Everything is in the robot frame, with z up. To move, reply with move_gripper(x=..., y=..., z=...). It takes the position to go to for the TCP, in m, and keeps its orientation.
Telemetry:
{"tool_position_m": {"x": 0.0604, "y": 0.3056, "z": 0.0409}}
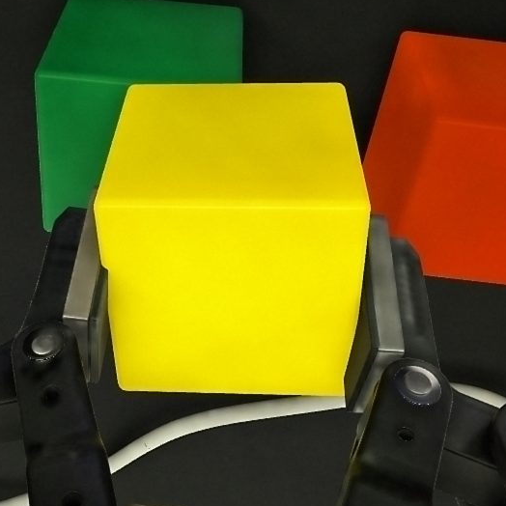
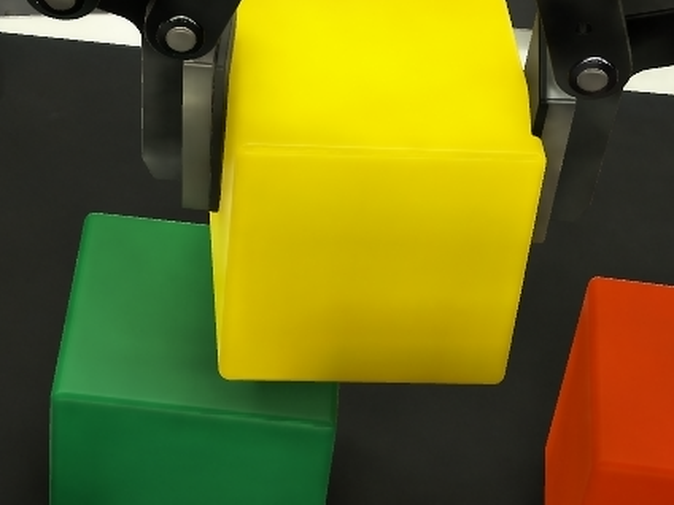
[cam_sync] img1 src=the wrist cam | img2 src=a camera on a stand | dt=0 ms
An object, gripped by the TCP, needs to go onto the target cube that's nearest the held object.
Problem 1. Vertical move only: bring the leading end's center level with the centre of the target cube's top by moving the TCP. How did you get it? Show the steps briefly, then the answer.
Now at {"x": 0.0604, "y": 0.3056, "z": 0.0409}
Move by {"x": 0.0000, "y": 0.0000, "z": -0.0044}
x: 0.0604 + 0.0000 = 0.0604
y: 0.3056 + 0.0000 = 0.3056
z: 0.0409 - 0.0044 = 0.0365
Answer: move_gripper(x=0.0604, y=0.3056, z=0.0365)
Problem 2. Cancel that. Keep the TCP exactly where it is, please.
move_gripper(x=0.0604, y=0.3056, z=0.0409)
